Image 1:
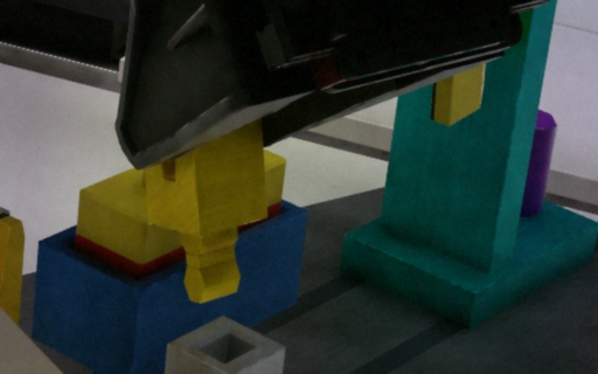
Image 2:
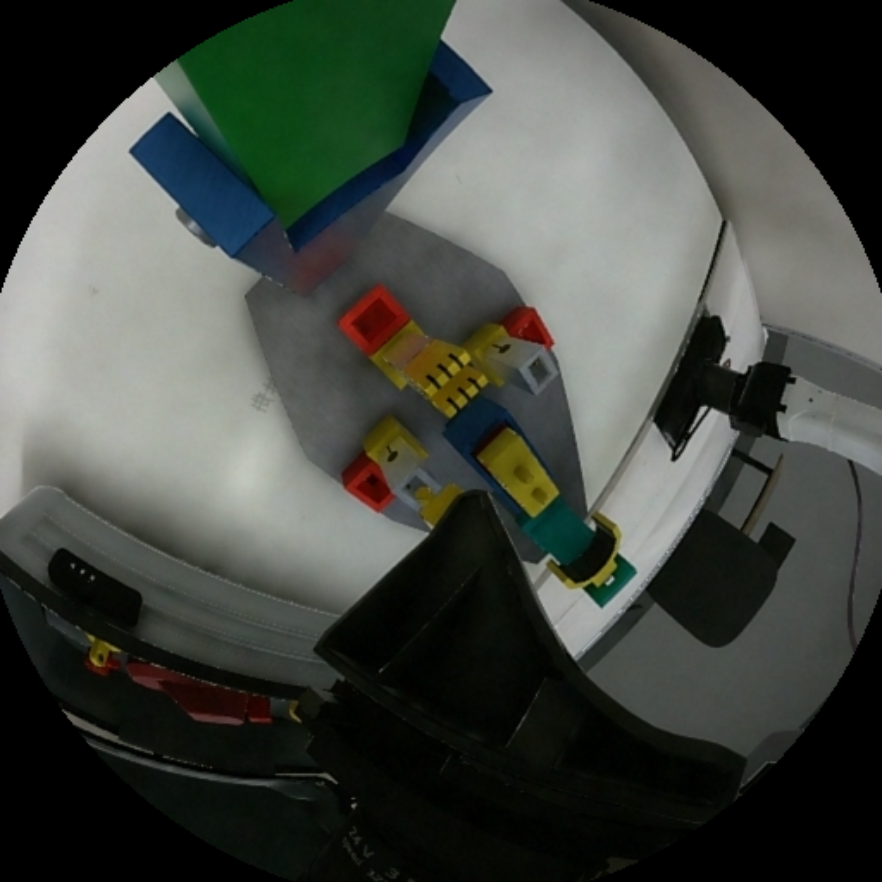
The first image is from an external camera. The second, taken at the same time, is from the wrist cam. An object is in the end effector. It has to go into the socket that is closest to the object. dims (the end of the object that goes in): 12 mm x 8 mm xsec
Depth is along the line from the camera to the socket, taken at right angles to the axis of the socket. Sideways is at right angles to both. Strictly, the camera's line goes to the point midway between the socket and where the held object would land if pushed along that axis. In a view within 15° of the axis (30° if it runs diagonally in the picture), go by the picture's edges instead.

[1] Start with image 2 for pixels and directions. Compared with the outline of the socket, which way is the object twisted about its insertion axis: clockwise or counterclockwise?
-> It's twisted clockwise.
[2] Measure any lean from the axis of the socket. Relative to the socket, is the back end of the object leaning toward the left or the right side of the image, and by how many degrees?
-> Toward the right side, 15 degrees
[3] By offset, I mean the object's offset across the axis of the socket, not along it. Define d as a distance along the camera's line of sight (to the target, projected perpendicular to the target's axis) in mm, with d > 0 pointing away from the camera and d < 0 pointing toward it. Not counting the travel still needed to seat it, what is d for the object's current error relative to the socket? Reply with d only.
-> -5.1
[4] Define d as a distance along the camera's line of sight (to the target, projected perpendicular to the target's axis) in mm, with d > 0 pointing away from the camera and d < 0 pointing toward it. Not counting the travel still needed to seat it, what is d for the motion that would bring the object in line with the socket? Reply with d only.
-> 5.1
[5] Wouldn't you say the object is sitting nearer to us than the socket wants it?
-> Yes
